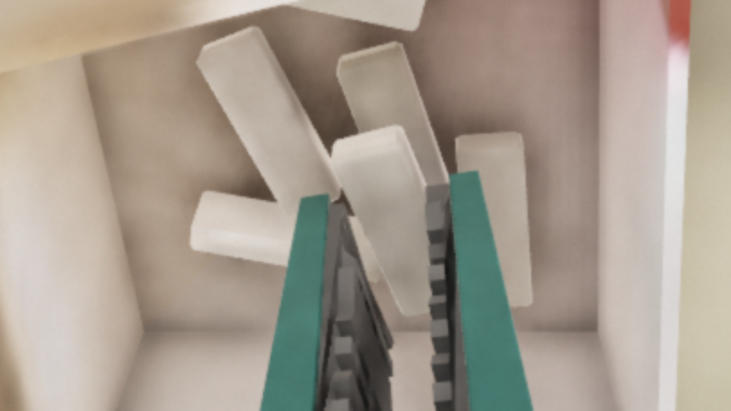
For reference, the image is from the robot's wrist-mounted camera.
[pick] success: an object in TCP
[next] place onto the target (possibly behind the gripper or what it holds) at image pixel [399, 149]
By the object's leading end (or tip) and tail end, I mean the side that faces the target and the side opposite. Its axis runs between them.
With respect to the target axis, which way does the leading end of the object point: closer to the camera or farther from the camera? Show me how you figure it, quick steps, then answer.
Leading end at (402, 212)
10 mm back along its center line: (402, 260)
If it were straight, that would be at (401, 255)
The difference has a component of 4.9 px farther from the camera
At about 5.66 px/mm, that's 4.9 / 5.66 = 0.9 mm
Its tail end leans asin(0.9 / 10) = 5° that way, so its leading end points closer to the camera
Answer: Closer
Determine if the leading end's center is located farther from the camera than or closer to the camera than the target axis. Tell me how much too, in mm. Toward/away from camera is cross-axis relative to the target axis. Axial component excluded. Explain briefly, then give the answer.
Leading end at (402, 212), target at (399, 149)
Gap along the axis ≈ 11.2 mm
Pushed straight on, it lands at (403, 169)
Its miss has a component of 19.5 px farther from the camera
Scale that way ≈ 5.28 px/mm
Offset = 19.5 / 5.28 = 3.7 mm
Answer: 3.7 mm farther
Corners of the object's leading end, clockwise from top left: (331, 138), (400, 120), (467, 279), (403, 293)
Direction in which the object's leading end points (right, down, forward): [0.09, -0.52, 0.85]
